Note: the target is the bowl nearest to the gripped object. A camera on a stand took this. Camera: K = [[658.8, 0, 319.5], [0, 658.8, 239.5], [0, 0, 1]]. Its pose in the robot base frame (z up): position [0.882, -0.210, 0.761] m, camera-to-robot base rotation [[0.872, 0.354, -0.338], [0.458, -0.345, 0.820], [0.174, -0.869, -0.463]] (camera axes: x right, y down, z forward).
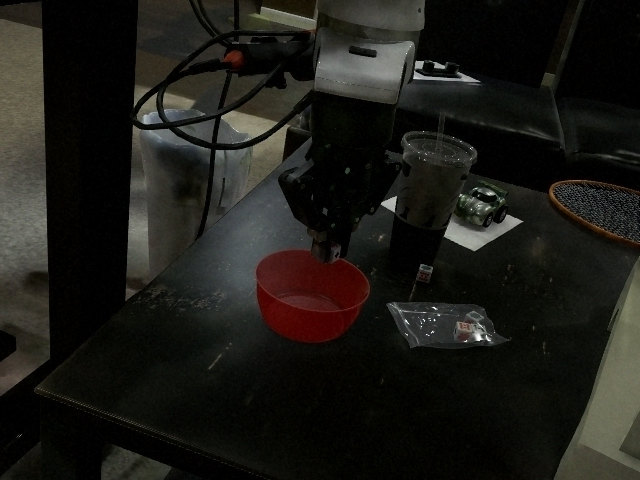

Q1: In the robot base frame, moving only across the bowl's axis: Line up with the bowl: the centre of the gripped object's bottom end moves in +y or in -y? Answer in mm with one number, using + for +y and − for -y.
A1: 3.1
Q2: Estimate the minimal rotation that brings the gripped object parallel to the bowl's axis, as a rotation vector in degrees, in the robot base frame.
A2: [-1, 0, 0]
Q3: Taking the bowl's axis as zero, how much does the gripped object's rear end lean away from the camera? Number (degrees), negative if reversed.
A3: -1
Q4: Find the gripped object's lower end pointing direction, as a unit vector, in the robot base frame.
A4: [0.00, 0.01, -1.00]
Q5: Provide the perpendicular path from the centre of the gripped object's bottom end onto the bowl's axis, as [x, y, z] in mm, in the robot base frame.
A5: [-13.9, 3.1, 0.0]
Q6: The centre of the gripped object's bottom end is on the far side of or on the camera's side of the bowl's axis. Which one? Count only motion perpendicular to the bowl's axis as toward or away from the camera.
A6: Camera's side
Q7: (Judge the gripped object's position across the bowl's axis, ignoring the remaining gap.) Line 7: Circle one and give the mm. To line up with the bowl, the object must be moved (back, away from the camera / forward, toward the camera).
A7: Back, away from the camera, 8.0 mm
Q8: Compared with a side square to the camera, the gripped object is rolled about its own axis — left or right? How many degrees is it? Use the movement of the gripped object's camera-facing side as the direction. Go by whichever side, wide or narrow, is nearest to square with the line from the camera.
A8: Can't tell exactly from this view: somewhere between 37° left and 8° left. I'd look again from closer, or from another side.
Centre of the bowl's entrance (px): (312, 278)
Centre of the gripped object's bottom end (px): (328, 258)
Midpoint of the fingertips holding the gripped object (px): (328, 255)
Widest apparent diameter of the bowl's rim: 114 px
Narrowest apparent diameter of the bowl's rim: 59 px
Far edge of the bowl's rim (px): (318, 251)
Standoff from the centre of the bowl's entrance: 30.3 mm
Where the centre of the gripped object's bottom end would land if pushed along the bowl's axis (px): (323, 284)
